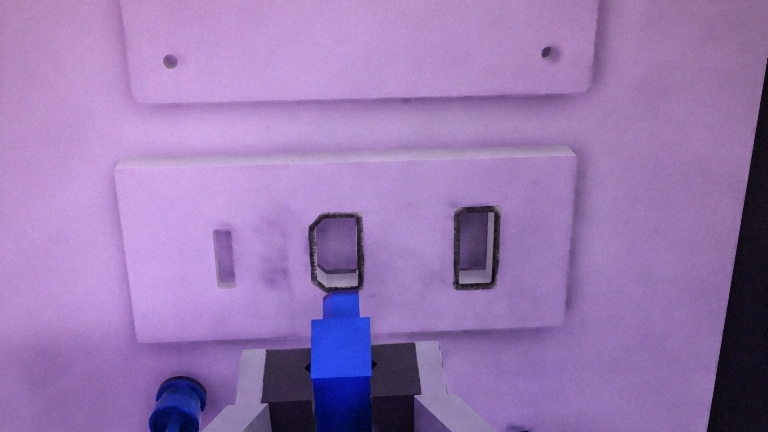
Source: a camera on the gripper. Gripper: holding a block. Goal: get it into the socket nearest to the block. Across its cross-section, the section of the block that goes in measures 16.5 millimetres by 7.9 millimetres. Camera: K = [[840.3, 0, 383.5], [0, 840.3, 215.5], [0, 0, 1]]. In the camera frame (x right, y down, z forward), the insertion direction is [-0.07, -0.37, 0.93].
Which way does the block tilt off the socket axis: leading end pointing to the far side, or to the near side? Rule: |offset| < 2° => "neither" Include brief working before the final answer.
Leading end at [341, 315]
20 mm back along its center line: [343, 386]
If it were straight, that would be at [343, 362]
The difference has a component of 26.6 px to the far side
At about 4.2 px/mm, that's 26.6 / 4.2 = 6.3 mm
Its tail end leans asin(6.3 / 20) = 18° that way, so its leading end points to the near side
Final answer: near side
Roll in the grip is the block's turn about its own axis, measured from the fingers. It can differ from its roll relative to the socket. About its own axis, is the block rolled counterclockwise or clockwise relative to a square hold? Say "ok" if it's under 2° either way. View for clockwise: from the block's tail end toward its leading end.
ok
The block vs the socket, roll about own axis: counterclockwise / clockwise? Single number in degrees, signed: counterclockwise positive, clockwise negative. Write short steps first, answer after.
Across its leading end, its midline runs from [324, 316] to [359, 314]
Matched to the socket, that would run from [324, 315] to [359, 314]
So it's rolled about 1° counterclockwise
Final answer: 1
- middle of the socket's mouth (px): [336, 253]
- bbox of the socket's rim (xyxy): [315, 217, 357, 288]
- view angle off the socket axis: 24°
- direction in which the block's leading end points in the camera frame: [-0.05, -0.65, 0.76]
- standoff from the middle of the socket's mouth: 33.0 mm
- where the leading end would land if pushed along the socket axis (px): [339, 254]
